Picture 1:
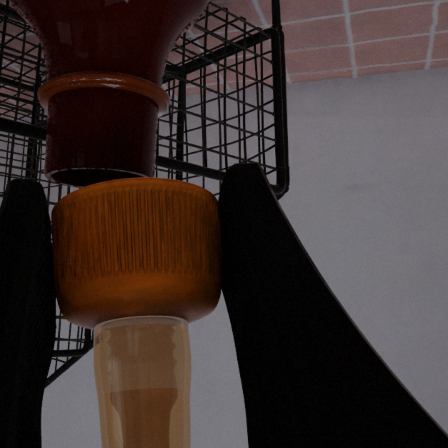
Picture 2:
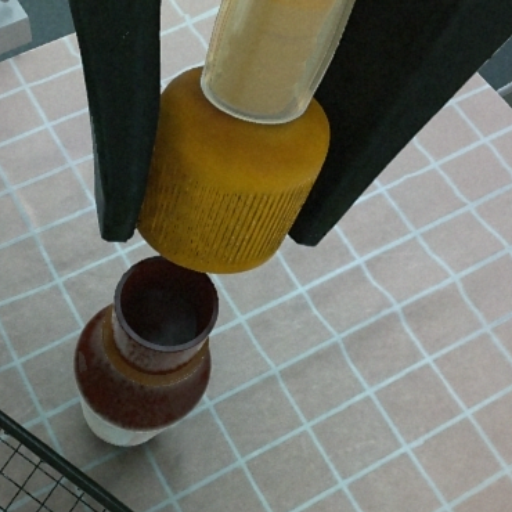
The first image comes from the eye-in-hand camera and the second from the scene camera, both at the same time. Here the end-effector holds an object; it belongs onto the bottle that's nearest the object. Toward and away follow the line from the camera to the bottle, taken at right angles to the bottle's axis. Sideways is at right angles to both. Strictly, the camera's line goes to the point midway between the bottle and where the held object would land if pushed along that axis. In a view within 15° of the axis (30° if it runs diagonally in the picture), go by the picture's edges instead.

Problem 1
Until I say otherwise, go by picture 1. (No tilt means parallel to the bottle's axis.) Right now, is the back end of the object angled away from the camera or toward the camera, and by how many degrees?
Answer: Toward the camera, 13.1 degrees
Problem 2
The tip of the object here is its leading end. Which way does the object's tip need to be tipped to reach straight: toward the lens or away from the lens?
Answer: Toward the lens, by 13.1°.
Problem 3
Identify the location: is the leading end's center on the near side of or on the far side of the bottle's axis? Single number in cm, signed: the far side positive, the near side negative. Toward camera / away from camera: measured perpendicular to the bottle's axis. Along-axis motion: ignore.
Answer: -1.46
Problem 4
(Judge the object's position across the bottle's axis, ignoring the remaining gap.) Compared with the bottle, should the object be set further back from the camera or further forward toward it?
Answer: Further back
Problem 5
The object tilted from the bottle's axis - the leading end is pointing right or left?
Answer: Left
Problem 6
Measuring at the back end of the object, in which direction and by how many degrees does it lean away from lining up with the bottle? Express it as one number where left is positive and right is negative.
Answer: -4.5°
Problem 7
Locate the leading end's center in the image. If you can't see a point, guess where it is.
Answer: (135, 211)
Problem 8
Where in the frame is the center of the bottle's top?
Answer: (99, 179)
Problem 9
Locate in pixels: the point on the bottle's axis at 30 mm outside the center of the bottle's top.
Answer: (92, 318)
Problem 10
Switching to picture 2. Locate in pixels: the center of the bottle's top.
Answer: (167, 301)
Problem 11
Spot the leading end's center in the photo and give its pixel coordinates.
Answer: (206, 217)
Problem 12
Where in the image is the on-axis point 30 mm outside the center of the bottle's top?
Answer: (205, 204)
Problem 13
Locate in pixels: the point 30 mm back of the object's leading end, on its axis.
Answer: (282, 21)
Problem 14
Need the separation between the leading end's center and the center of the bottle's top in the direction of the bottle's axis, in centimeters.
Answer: 0.89 cm
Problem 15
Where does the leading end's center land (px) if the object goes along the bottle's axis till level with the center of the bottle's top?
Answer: (195, 244)
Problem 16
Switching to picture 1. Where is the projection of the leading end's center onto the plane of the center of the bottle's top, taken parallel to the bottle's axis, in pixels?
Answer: (137, 166)
